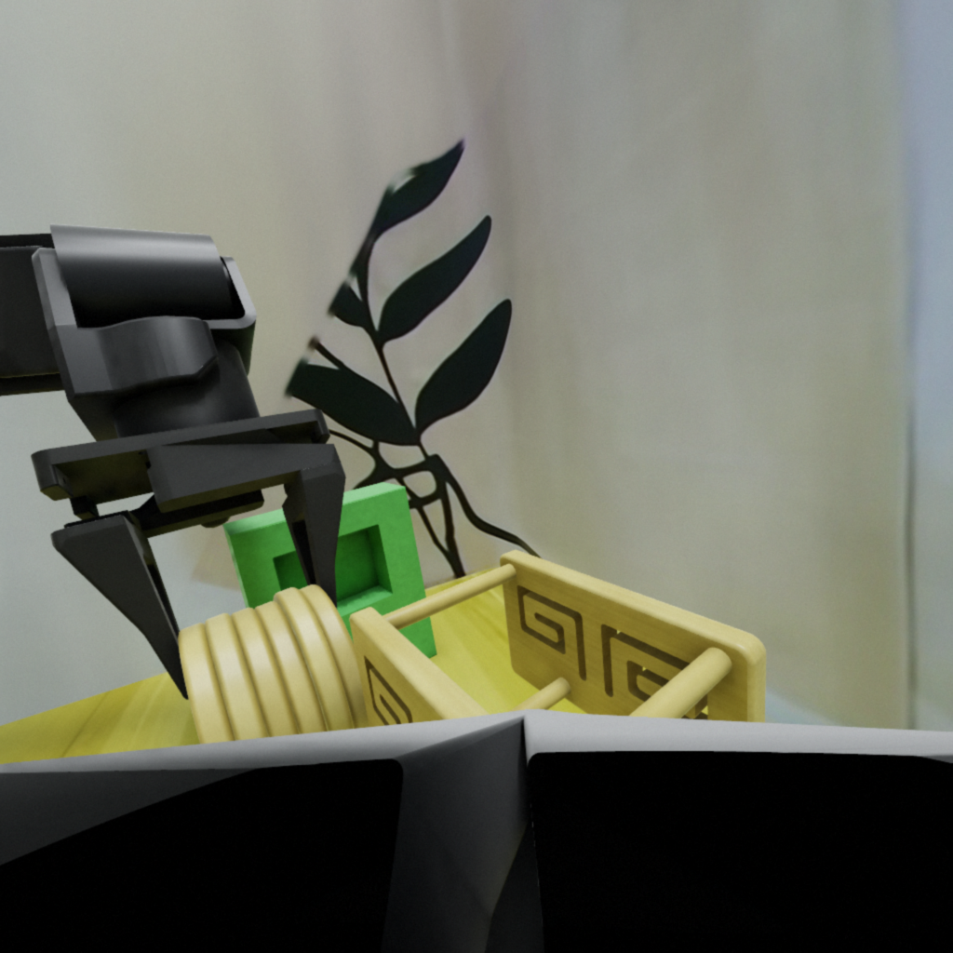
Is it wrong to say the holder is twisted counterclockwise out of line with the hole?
Yes

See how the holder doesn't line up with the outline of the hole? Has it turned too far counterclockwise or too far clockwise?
clockwise

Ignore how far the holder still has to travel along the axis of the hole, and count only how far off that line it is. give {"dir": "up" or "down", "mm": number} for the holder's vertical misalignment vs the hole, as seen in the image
{"dir": "up", "mm": 18.3}

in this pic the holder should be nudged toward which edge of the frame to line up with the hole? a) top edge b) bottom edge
b

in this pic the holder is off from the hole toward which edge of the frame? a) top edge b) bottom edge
a

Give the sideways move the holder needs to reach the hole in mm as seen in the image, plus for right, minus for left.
+5.2 mm

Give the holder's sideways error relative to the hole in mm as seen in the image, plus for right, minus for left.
-5.2 mm
